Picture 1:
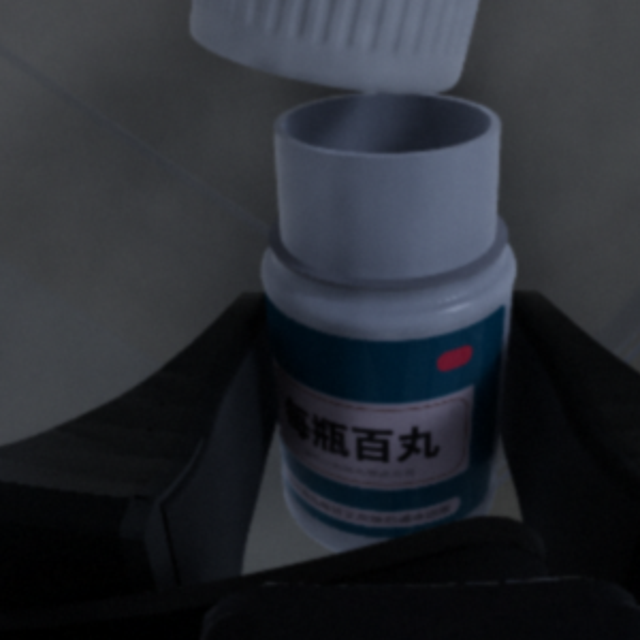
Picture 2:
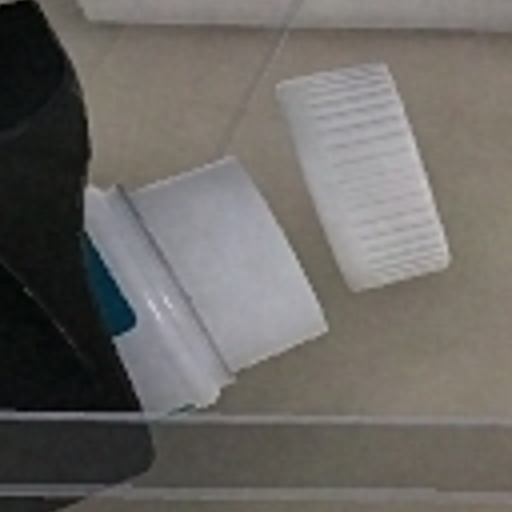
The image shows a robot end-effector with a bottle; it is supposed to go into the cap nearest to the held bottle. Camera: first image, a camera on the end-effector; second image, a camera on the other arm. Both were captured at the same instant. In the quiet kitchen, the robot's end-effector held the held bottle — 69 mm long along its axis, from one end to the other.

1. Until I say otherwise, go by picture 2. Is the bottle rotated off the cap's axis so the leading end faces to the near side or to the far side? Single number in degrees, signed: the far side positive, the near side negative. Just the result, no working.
11
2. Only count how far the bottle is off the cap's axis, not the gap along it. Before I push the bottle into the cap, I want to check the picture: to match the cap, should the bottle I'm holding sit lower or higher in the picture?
higher
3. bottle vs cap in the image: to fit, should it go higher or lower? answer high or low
high
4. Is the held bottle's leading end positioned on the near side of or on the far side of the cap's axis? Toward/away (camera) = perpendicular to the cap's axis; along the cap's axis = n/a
Near side
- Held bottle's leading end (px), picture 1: (386, 119)
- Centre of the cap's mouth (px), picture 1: (324, 50)
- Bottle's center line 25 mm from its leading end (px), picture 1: (388, 281)
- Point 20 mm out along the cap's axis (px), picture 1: (297, 189)
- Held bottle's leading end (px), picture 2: (280, 247)
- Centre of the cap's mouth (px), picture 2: (316, 191)
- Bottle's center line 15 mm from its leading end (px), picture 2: (190, 282)
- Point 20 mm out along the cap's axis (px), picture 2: (194, 220)
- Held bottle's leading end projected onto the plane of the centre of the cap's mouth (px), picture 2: (329, 235)
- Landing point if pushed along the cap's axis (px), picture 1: (399, 63)
